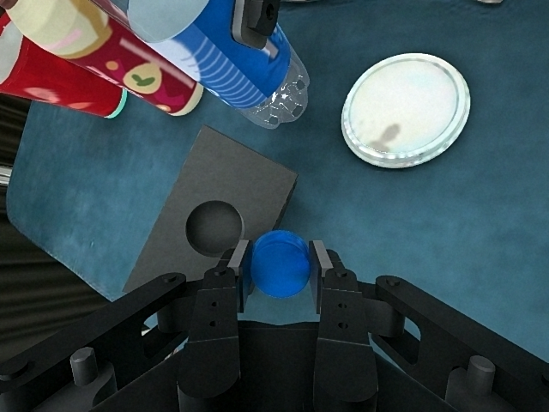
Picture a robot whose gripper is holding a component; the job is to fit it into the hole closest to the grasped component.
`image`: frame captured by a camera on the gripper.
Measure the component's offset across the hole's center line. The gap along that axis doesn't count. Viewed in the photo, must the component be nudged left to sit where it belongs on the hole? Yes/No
Yes
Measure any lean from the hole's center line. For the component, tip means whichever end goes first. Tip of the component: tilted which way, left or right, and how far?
16° to the right
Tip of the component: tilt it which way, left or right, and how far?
16° to the left
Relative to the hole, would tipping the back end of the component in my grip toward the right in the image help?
Yes
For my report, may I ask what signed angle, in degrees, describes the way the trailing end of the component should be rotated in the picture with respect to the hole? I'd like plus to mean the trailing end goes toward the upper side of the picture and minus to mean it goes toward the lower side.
+9°
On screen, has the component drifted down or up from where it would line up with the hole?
Down
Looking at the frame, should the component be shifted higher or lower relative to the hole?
Higher
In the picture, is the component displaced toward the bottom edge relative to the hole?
Yes
